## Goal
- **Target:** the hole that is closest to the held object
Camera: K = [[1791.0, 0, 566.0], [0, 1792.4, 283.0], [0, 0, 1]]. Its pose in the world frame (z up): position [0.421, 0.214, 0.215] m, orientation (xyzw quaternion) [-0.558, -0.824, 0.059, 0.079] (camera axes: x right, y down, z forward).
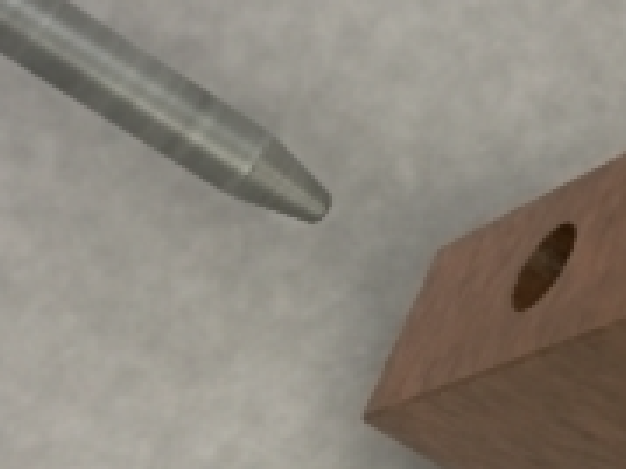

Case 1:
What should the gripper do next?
Move the held object 5.8 mm up in the image and 2.6 mm closer to the camera. Then guide it straight in.

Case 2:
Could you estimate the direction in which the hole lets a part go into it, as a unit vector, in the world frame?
[0.11, 0.91, -0.39]

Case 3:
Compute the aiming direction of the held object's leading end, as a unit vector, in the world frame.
[0.11, 0.91, -0.40]

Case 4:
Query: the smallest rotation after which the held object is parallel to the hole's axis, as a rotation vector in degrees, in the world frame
[0, 0, 0]

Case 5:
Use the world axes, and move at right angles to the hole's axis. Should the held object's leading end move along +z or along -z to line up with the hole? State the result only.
+z

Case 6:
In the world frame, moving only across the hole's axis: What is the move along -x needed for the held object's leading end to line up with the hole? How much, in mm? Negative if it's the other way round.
5.0

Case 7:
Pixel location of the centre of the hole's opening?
(543, 266)

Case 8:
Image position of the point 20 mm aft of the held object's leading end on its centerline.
(103, 70)

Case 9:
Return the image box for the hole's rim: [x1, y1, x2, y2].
[511, 222, 576, 311]

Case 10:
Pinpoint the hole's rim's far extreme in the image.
(528, 257)

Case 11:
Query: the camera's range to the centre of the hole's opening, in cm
14.6 cm

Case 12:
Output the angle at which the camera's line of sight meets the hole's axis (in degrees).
70°

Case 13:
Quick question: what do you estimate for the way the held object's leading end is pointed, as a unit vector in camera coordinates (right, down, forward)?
[0.78, 0.51, 0.36]

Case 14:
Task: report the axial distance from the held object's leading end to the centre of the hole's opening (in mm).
17.1 mm

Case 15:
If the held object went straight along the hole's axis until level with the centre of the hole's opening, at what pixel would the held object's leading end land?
(496, 320)
